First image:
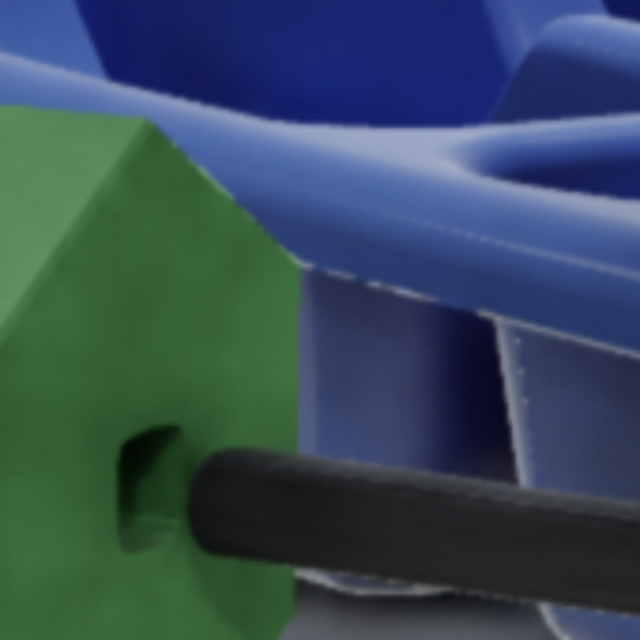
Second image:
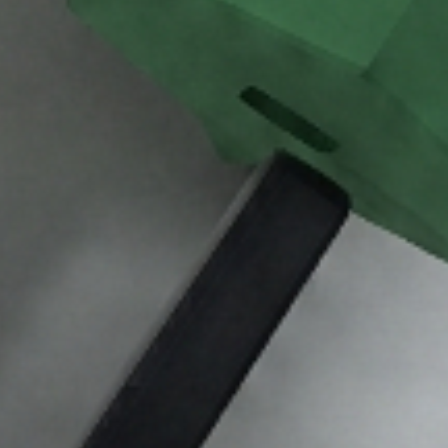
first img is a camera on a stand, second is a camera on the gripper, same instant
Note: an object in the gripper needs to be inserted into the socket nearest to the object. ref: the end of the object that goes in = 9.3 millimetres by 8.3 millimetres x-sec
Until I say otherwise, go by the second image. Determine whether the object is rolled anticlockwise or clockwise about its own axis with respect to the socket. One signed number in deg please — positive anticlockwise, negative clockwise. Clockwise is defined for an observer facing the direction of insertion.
-5.8
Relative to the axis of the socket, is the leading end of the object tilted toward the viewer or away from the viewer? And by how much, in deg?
Toward, 2.3 deg
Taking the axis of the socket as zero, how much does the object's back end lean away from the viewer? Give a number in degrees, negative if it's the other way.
2.3
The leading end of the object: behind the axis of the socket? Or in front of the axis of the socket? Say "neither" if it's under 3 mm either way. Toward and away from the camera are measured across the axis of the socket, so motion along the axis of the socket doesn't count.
neither
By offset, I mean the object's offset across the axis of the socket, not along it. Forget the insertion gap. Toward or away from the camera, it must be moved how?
Toward the camera
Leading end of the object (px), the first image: (206, 496)
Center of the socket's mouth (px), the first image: (150, 488)
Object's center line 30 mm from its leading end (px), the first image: (566, 552)
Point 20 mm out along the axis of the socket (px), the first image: (388, 515)
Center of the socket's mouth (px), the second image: (288, 121)
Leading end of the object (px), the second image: (316, 169)
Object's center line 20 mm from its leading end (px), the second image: (198, 347)
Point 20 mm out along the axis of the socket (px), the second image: (170, 298)
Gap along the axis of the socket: 2.2 mm
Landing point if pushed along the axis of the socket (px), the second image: (328, 150)
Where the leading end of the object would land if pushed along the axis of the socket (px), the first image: (180, 493)
